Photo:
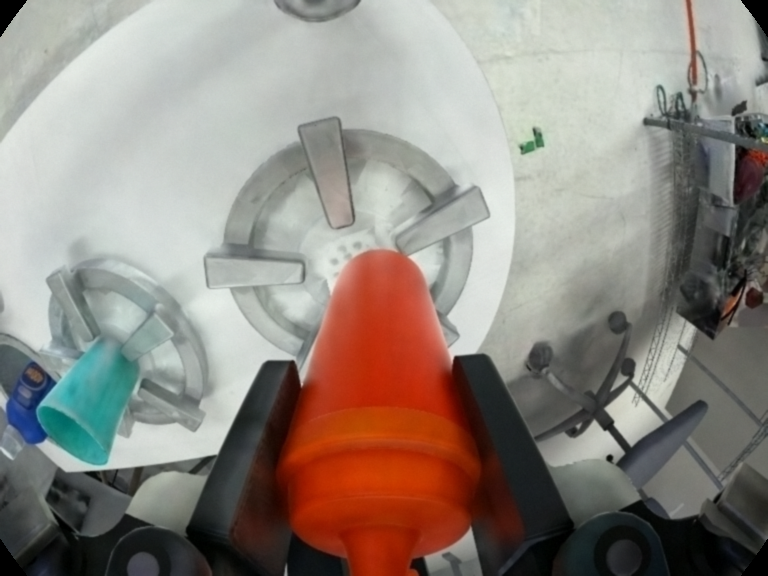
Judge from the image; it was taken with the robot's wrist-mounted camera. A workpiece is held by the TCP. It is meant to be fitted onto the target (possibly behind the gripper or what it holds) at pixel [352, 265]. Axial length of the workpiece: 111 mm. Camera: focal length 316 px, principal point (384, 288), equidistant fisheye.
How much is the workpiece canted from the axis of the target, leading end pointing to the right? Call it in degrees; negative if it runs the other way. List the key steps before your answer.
Leading end at (381, 292)
50 mm back along its center line: (381, 372)
If it were straight, that would be at (415, 379)
The difference has a component of 30.3 px to the left
At about 3.89 px/mm, that's 30.3 / 3.89 = 7.8 mm
Its tail end leans asin(7.8 / 50) = 9° that way, so its leading end points to the right
=> 9

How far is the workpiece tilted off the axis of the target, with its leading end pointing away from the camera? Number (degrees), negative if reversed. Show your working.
Leading end at (381, 292)
50 mm back along its center line: (381, 372)
If it were straight, that would be at (415, 379)
The difference has a component of 15.1 px nearer to the camera
At about 2.71 px/mm, that's 15.1 / 2.71 = 5.6 mm
Its tail end leans asin(5.6 / 50) = 6° that way, so its leading end points further from the camera
=> 6

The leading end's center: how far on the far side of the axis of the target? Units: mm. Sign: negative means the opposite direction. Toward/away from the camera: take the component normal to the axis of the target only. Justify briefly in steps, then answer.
Leading end at (381, 292), target at (352, 265)
Gap along the axis ≈ 36.7 mm
Pushed straight on, it lands at (367, 257)
Its miss has a component of 2.3 px nearer to the camera
Scale that way ≈ 1.85 px/mm
Offset = 2.3 / 1.85 = 1.2 mm
=> -1.2
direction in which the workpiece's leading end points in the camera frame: [-0.01, -0.40, 0.92]
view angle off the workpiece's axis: 24 degrees
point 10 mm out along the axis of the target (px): (354, 273)
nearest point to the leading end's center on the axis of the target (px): (361, 301)
